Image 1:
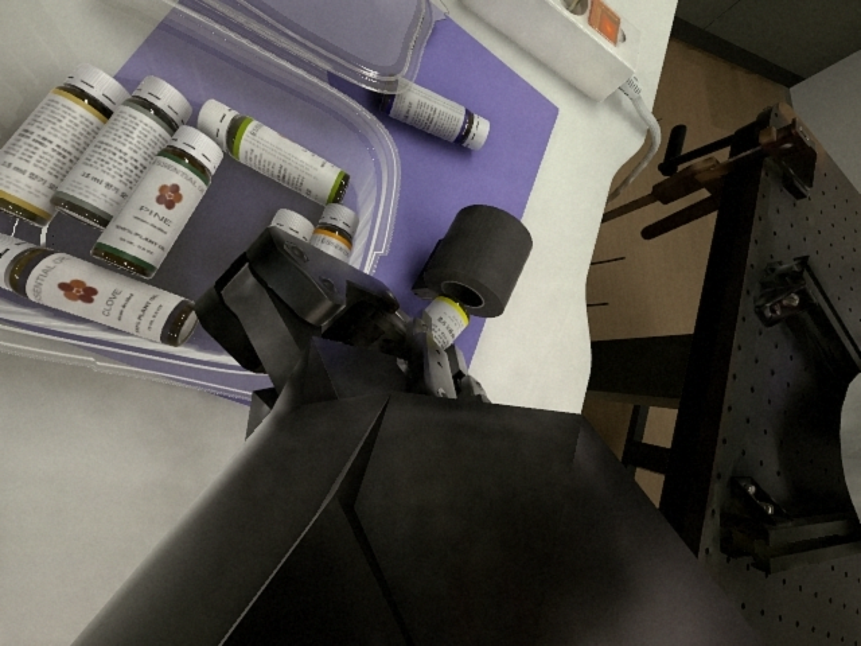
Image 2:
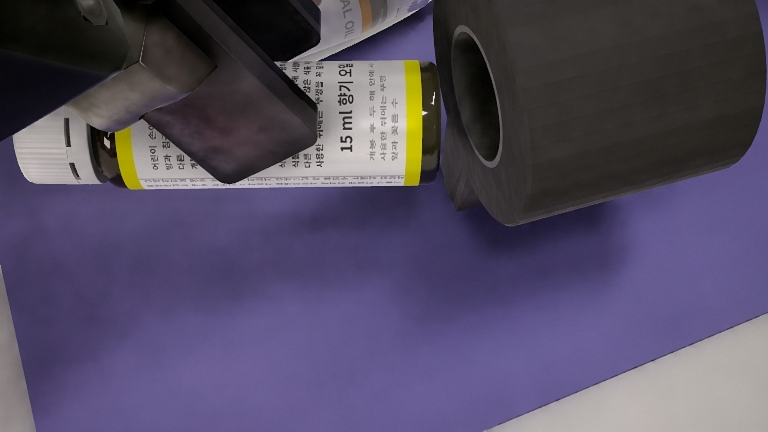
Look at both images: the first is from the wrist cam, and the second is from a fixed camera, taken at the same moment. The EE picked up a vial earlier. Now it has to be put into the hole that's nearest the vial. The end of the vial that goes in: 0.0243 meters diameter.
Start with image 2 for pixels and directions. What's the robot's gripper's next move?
Tilt the vial's rear end 13° toward the bottom of the picture and 8° to the near side, pivoting on its leading end. Move the vial 3 mm toward the top of the picture and 2 mm to the near side. Then guide it straight in.
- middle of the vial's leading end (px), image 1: [454, 308]
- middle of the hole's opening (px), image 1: [462, 294]
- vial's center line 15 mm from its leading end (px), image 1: [439, 325]
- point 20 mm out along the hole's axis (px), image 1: [447, 324]
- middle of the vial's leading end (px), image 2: [436, 123]
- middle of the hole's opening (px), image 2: [475, 97]
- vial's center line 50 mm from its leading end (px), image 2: [174, 124]
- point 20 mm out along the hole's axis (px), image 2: [375, 121]
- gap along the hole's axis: 8 mm
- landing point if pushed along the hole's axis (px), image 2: [475, 113]
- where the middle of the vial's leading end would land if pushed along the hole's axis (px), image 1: [460, 296]
